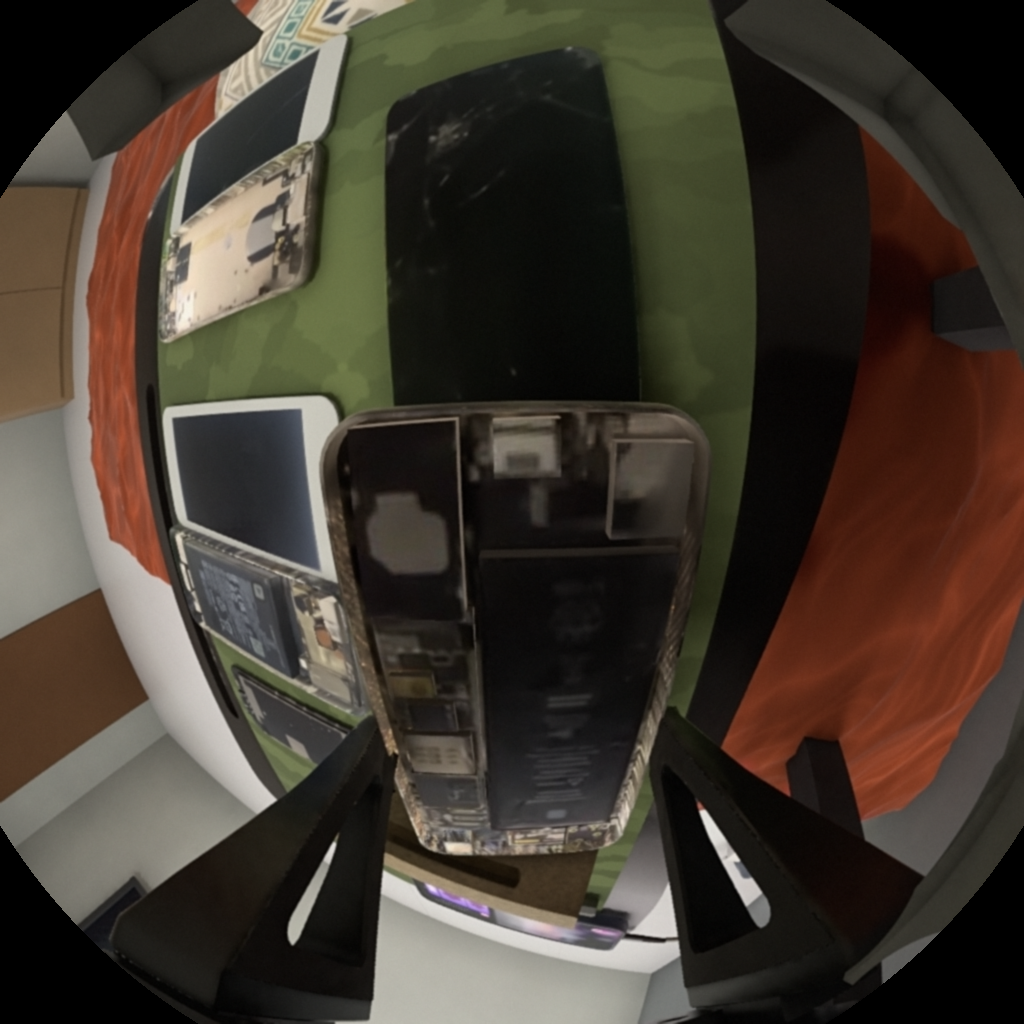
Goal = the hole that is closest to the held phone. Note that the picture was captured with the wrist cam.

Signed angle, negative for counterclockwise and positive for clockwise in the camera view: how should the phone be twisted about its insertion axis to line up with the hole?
21.4°
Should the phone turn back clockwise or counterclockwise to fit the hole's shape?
clockwise
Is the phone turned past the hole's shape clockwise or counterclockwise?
counterclockwise
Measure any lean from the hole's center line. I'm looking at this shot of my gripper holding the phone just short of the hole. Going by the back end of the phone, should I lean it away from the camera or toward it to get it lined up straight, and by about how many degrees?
Away from the camera, 1.6°
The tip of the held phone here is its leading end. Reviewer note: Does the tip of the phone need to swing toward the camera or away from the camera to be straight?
The tip needs to swing 1.6° toward the camera.
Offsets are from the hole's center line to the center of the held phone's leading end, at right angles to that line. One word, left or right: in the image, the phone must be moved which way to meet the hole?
left
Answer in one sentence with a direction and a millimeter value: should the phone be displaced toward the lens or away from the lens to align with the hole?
It should be displaced 7 mm away from the lens.
